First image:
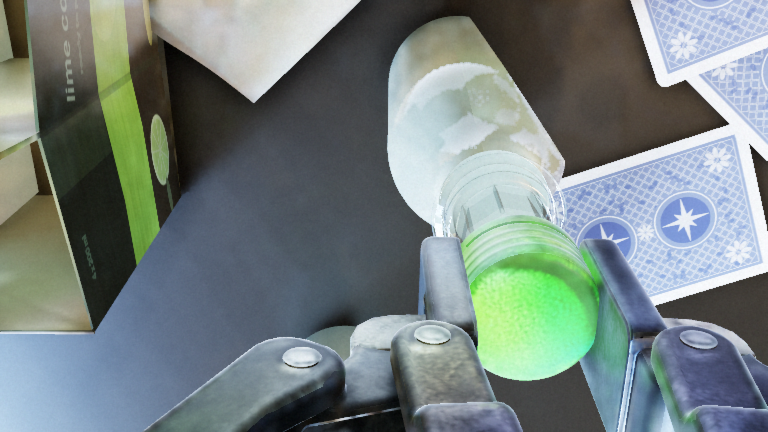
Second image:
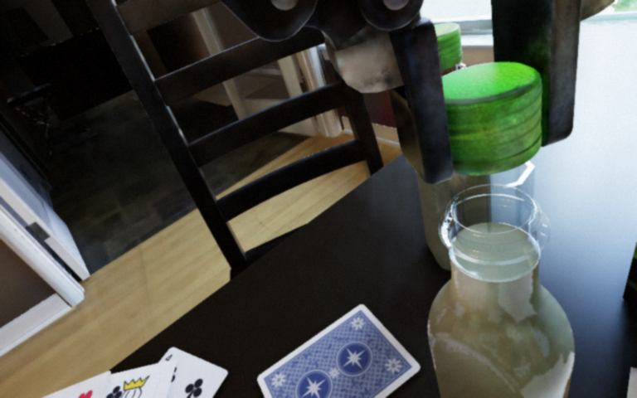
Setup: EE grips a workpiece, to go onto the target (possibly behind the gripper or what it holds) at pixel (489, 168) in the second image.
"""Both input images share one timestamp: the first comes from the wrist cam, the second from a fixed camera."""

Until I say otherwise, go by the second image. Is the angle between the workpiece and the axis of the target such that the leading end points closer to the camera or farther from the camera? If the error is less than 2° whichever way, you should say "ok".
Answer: ok
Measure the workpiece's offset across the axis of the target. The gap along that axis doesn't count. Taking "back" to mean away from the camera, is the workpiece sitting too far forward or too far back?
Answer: too far back
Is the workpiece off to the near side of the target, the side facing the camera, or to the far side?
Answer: far
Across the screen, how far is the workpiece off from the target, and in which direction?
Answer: 1 mm to the left
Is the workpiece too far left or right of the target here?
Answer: left
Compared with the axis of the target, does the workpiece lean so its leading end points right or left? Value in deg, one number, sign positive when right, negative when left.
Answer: 1
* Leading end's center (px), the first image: (515, 276)
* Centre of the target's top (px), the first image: (511, 255)
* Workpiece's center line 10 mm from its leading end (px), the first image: (524, 300)
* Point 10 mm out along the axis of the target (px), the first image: (517, 276)
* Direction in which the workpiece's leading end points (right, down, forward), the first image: [-0.01, -0.36, 0.93]
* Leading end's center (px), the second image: (482, 147)
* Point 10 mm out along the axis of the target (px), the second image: (487, 134)
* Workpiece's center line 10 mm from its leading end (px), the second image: (480, 112)
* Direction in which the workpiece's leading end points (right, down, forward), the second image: [0.30, 0.78, 0.54]
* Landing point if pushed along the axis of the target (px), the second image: (483, 165)
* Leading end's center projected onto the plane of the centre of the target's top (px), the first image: (512, 265)
